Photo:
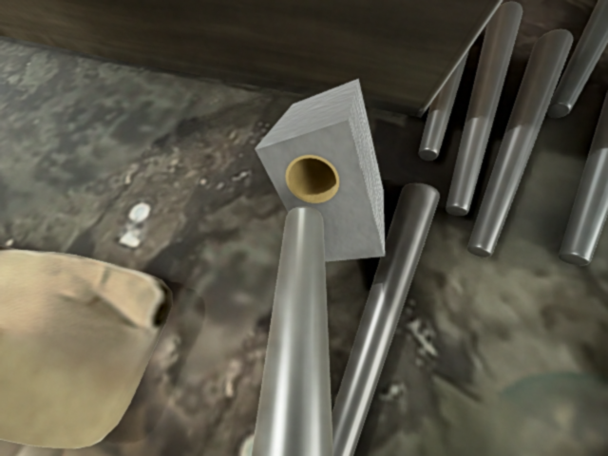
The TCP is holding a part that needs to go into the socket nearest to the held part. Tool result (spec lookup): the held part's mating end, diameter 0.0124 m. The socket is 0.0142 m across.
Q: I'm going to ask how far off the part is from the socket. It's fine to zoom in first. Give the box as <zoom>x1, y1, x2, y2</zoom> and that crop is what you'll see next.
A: <zoom>180, 90, 460, 370</zoom>
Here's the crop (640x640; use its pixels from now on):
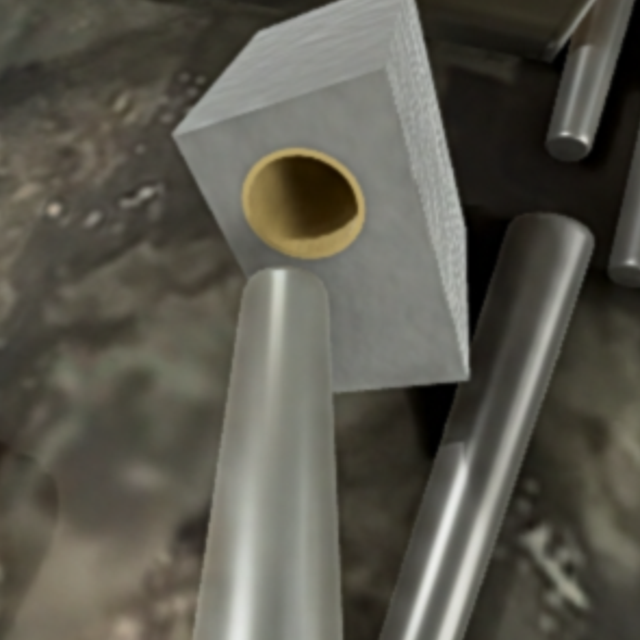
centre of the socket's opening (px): (302, 207)
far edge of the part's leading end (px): (275, 315)
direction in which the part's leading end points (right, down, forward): [0.04, -0.80, 0.60]

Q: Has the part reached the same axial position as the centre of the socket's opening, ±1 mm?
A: no
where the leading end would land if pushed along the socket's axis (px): (300, 248)

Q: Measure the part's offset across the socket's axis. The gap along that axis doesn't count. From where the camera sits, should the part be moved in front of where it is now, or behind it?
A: in front

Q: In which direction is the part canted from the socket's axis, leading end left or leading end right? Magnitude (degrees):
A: left, 13°

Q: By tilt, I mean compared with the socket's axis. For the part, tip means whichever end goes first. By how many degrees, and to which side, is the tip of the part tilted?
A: 13° to the left

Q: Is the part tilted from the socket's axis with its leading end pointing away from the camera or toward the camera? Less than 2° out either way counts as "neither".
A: toward

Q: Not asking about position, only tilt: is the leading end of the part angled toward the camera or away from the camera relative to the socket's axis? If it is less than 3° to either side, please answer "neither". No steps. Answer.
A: toward
